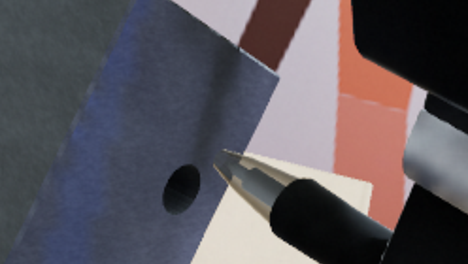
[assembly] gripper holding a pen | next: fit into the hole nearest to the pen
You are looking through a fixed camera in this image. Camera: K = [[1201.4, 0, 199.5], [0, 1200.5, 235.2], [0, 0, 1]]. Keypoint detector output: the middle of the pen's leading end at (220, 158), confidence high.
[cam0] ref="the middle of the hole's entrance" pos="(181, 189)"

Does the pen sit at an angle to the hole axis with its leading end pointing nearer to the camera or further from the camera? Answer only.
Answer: Nearer

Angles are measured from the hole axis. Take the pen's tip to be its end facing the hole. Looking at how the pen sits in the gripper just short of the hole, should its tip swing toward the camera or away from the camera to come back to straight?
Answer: Its tip should swing 3° away from the camera.

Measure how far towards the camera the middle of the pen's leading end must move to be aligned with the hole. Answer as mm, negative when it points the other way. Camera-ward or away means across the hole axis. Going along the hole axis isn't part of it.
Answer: -3.0

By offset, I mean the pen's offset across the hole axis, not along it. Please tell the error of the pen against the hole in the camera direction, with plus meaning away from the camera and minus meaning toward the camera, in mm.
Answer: -3.0 mm

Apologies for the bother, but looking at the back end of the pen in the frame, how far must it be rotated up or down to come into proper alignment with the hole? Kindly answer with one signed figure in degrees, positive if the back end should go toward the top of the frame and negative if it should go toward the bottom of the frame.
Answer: +7°

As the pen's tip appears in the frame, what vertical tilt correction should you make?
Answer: Tip tilted down
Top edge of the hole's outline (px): (193, 165)
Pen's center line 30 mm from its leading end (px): (349, 243)
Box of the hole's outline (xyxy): [162, 164, 200, 214]
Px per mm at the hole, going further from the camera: 3.4
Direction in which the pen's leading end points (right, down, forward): [-0.69, -0.49, 0.54]

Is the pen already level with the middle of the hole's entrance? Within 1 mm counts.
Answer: No
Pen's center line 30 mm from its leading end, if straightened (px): (357, 221)
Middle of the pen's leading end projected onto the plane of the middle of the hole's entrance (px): (191, 145)
